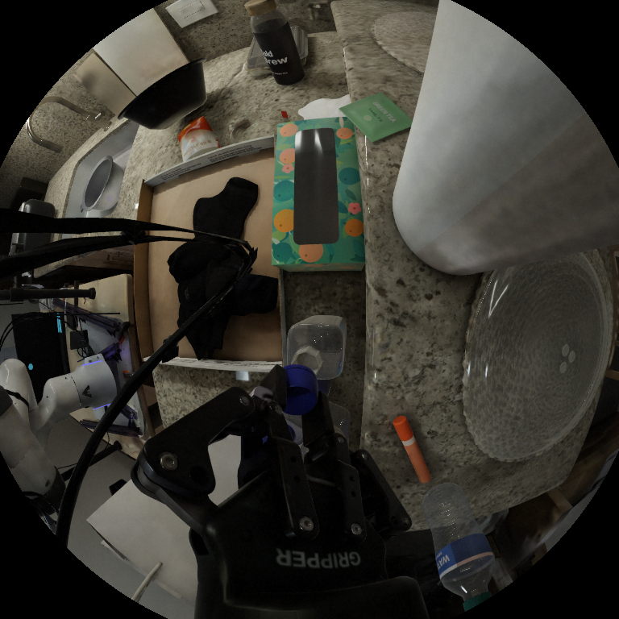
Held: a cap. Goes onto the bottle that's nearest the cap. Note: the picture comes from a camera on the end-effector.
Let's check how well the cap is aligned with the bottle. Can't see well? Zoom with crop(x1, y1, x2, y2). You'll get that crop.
crop(250, 330, 350, 430)
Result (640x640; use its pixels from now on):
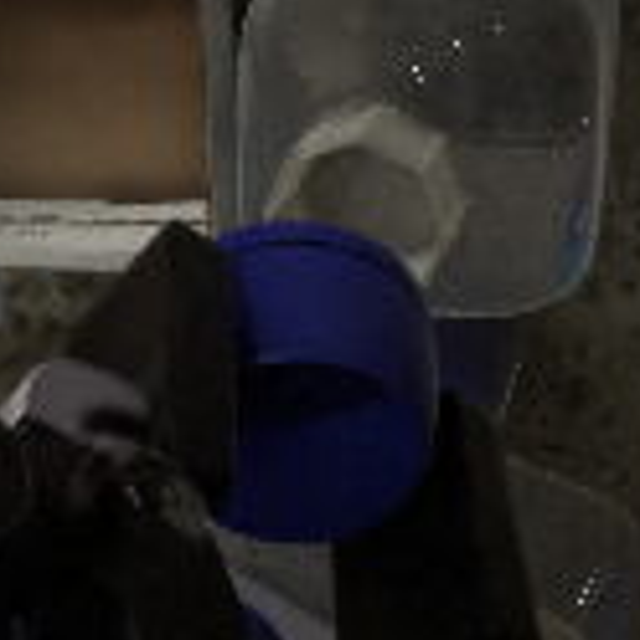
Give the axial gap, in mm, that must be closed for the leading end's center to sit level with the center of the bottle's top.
36.5 mm
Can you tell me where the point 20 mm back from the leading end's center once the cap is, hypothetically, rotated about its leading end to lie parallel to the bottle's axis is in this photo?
(242, 401)
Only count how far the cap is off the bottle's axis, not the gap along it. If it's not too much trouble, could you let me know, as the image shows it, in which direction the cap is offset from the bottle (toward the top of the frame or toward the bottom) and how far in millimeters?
Toward the bottom of the frame, 2.1 mm
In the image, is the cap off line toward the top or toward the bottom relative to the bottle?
Toward the bottom
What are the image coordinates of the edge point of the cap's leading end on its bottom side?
(290, 439)
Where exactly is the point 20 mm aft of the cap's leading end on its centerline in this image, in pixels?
(298, 448)
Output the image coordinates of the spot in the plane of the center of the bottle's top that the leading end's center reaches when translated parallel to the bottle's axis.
(354, 240)
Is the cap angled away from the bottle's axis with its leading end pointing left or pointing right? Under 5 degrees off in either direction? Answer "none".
Left
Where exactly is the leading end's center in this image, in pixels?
(290, 333)
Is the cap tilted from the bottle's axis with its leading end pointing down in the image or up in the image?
Up
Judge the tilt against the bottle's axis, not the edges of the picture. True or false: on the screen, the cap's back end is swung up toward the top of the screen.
False
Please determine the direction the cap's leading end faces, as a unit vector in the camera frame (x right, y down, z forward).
[-0.09, -0.32, 0.94]
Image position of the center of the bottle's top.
(355, 225)
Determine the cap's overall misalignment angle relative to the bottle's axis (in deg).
22.1 degrees
